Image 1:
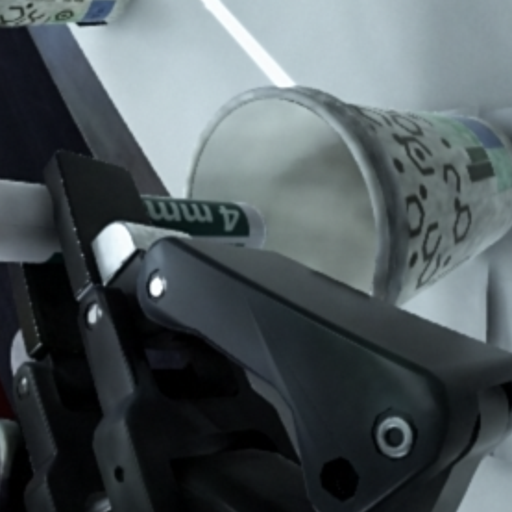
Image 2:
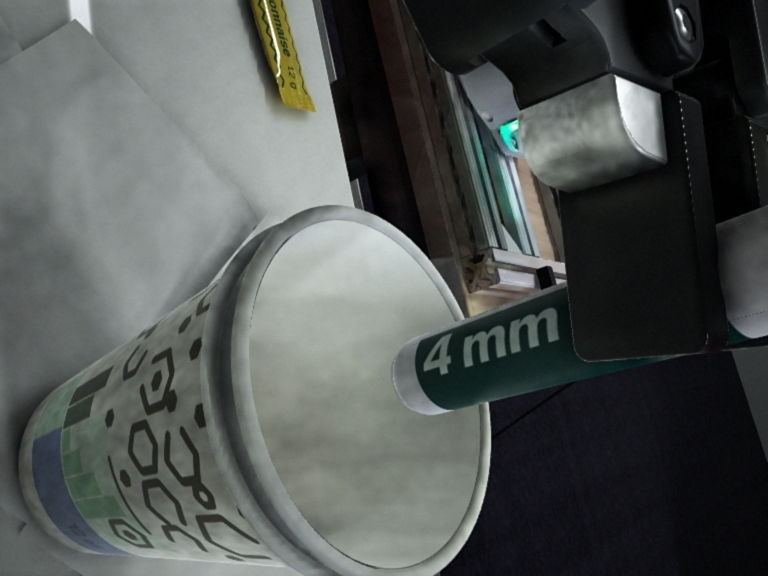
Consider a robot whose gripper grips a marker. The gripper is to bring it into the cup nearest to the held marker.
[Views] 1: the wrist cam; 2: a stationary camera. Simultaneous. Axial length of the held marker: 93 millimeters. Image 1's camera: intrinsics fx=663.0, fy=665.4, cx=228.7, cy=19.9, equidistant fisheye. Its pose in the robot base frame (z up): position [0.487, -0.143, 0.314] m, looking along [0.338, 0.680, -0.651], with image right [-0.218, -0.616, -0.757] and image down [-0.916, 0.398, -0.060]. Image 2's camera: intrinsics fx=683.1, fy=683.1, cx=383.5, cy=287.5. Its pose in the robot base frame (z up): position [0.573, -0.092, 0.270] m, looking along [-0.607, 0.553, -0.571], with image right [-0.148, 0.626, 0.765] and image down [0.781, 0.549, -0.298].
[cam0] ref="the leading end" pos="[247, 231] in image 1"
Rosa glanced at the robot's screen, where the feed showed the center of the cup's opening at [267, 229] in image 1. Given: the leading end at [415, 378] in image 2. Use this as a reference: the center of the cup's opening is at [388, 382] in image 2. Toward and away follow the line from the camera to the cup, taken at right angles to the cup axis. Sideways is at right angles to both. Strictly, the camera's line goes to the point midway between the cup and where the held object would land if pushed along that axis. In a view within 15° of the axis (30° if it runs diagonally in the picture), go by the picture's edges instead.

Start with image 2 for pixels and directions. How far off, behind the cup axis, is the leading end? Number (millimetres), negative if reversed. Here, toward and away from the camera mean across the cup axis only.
0

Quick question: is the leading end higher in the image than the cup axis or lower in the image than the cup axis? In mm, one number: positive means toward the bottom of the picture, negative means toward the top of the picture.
1

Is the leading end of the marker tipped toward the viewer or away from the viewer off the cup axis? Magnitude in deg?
13 degrees away

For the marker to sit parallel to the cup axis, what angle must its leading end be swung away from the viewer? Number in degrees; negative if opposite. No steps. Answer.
-13
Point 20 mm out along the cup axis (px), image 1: [218, 239]
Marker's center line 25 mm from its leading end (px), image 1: [190, 230]
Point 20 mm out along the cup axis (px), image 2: [458, 362]
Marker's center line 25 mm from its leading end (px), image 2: [495, 354]
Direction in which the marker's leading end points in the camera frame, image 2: [-0.61, 0.30, 0.73]
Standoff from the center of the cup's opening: 8 mm
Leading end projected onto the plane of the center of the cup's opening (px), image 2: [390, 386]
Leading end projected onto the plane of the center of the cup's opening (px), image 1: [265, 228]

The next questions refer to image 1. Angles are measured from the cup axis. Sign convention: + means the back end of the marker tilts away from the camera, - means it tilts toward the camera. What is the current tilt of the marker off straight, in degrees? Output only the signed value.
-10

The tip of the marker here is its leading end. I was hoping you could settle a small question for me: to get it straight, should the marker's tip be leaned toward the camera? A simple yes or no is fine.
Yes
